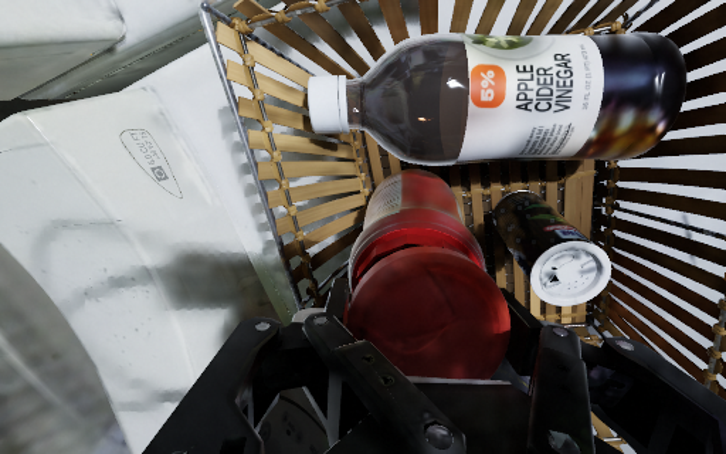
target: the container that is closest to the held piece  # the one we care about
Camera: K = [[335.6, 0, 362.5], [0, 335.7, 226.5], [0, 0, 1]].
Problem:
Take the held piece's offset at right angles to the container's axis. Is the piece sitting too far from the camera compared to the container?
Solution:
Yes

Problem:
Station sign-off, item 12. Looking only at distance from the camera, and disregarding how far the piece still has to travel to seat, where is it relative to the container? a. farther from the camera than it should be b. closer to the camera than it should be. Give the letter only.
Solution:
a

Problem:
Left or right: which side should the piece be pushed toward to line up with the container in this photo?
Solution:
left

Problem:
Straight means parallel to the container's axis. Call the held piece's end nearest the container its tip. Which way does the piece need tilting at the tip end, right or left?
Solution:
Right

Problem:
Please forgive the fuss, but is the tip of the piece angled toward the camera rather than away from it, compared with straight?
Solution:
No

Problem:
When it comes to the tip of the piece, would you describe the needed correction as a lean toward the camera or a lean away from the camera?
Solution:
Toward
